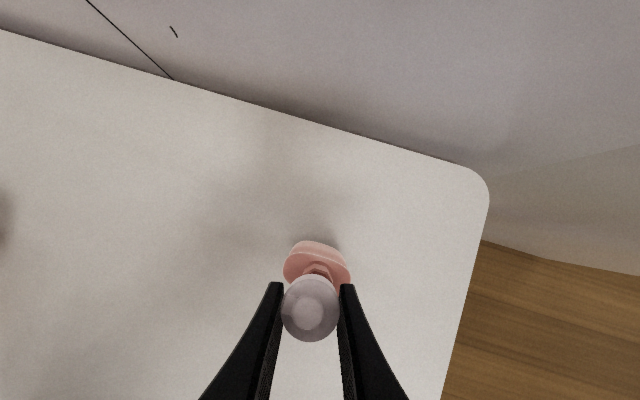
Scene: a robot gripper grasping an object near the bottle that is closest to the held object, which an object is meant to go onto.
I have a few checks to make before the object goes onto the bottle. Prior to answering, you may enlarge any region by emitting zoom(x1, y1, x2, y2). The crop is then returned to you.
zoom(250, 230, 360, 340)
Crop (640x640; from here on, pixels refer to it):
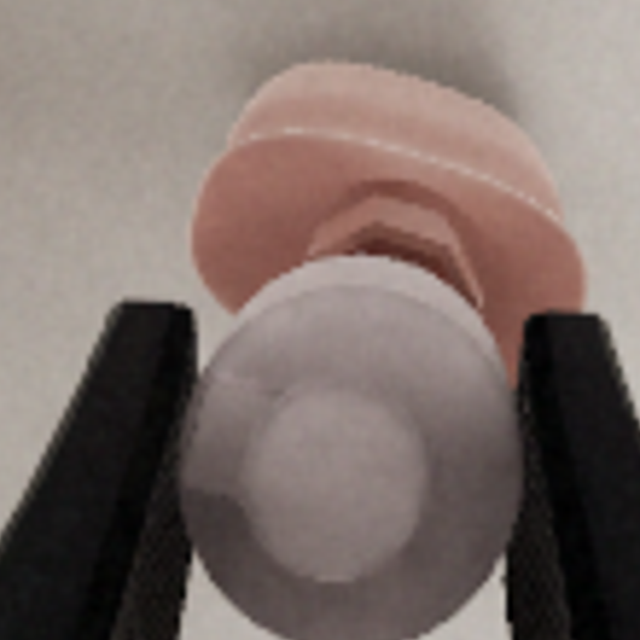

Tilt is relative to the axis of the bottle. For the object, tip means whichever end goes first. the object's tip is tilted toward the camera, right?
no

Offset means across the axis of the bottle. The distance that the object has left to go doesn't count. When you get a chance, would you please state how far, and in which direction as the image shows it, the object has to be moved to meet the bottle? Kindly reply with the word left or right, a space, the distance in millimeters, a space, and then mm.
right 1.7 mm

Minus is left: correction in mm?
1.7 mm

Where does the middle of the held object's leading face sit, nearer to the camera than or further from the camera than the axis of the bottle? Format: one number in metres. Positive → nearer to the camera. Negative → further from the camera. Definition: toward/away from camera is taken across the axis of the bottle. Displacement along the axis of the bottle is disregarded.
-0.0003

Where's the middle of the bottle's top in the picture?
(384, 323)

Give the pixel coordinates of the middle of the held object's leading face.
(357, 410)

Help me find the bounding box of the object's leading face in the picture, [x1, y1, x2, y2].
[205, 252, 510, 573]

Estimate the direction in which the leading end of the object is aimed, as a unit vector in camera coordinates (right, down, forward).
[0.01, 0.14, 0.99]

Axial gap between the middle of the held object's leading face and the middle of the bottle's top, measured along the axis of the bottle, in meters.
0.0231 m

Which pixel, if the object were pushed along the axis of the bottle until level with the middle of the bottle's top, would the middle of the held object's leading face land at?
(367, 324)

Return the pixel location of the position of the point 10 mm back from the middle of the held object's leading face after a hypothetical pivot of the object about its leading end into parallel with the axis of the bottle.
(352, 459)

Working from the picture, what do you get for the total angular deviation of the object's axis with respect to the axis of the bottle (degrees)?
4
